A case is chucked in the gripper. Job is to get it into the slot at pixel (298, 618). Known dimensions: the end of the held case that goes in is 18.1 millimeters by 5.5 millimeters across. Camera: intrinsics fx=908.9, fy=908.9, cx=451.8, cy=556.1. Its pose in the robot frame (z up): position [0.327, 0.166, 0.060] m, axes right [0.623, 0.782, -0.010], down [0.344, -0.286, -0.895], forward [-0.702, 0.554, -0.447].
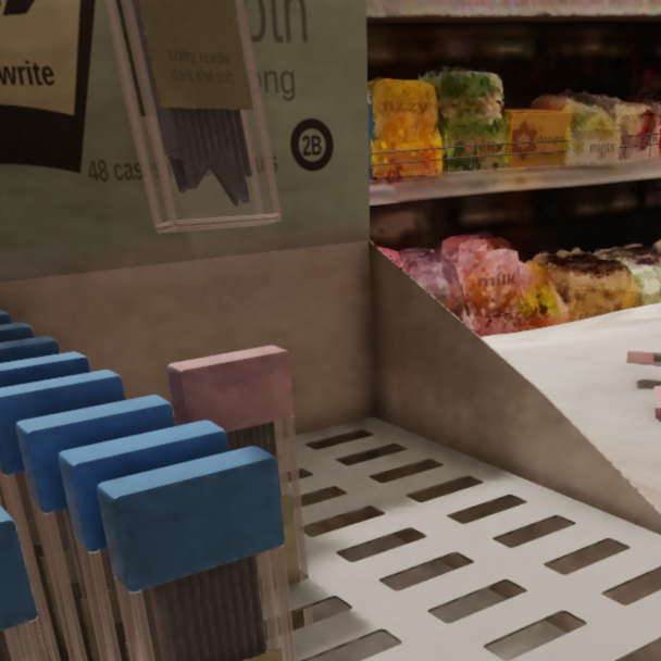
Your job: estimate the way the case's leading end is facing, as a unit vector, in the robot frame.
[0.20, 0.00, -0.98]
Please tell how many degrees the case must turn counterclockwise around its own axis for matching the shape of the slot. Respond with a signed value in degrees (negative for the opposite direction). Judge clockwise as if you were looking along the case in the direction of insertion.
-9
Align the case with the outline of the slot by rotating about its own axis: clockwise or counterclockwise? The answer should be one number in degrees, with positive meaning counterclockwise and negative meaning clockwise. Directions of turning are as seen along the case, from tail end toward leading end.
-9
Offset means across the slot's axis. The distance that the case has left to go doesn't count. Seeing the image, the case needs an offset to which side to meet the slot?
The right
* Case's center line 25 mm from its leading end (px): (180, 23)
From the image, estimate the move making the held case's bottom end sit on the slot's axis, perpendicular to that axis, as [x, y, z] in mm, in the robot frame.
[7.6, 1.9, 0.0]
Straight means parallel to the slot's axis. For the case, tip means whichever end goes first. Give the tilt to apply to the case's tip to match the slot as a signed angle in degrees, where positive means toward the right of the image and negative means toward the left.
-5°
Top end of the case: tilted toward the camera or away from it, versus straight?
Away
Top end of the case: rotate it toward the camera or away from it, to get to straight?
Toward
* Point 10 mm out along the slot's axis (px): (293, 563)
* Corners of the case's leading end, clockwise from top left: (152, 234), (173, 228), (285, 220), (263, 225)
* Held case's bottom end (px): (221, 227)
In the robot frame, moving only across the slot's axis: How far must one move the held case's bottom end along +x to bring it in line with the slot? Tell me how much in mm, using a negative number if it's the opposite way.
7.6
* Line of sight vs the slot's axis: 60°
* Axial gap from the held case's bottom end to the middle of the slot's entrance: 59.4 mm
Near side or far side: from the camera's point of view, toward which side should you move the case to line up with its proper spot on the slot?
Near side
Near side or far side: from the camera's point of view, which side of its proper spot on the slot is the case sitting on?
Far side
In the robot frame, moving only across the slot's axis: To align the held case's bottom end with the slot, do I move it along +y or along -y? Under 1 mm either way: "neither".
+y
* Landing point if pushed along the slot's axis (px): (265, 604)
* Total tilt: 12°
